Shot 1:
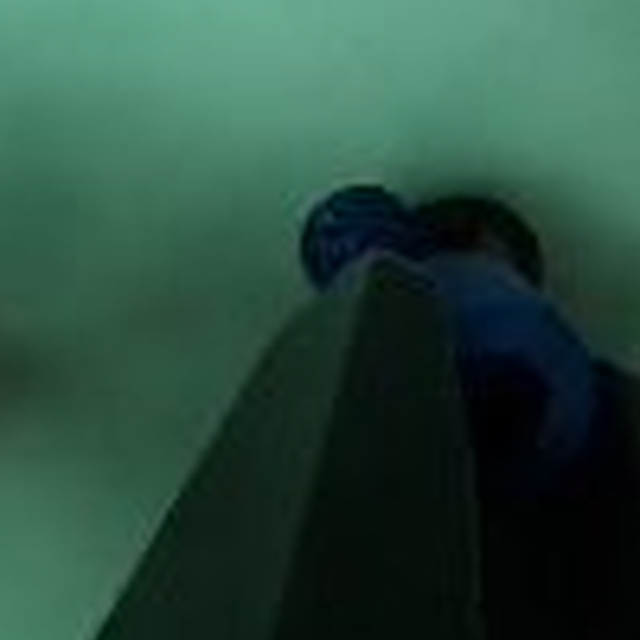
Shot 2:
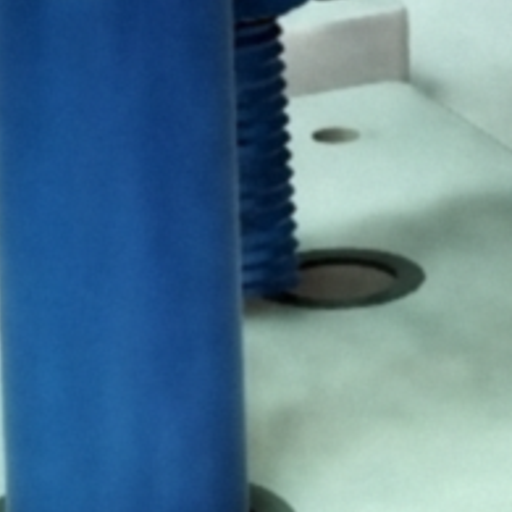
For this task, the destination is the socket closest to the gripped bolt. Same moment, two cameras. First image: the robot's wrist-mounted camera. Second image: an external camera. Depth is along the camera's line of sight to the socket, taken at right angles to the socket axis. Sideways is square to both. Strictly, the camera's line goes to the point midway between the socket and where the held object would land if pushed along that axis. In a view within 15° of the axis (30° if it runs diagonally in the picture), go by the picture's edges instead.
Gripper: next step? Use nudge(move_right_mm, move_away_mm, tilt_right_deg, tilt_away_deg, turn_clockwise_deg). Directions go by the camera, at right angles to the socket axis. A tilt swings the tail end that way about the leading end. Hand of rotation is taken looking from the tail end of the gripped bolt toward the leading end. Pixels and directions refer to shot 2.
nudge(6.6, 5.4, 2, -7, 0)
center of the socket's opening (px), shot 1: (454, 279)
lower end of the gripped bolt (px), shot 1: (355, 239)
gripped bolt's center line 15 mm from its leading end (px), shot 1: (417, 320)
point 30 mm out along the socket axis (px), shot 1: (567, 510)
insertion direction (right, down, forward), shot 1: [-0.22, -0.38, 0.90]
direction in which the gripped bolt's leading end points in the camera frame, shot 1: [-0.32, -0.30, 0.90]
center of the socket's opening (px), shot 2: (336, 278)
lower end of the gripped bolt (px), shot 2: (245, 284)
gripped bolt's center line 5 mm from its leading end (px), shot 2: (240, 216)
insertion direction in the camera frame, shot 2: [0.04, 0.92, 0.39]
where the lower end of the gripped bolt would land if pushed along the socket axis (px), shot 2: (246, 307)
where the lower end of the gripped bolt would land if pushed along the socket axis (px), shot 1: (351, 229)
